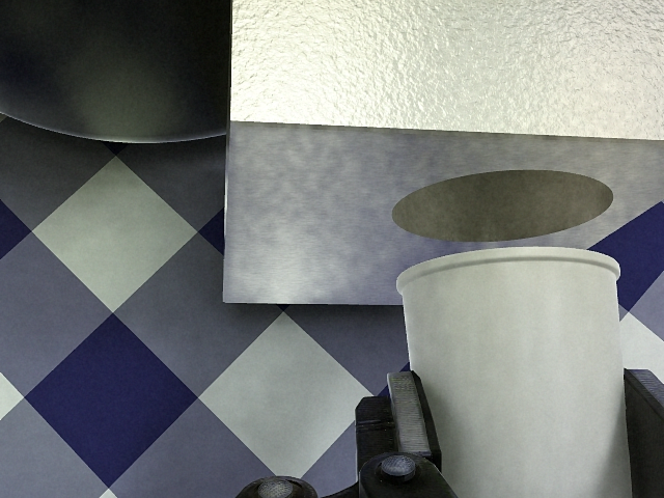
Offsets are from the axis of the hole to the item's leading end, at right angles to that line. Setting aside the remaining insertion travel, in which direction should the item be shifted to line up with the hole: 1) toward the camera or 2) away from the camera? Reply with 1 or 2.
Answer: 2
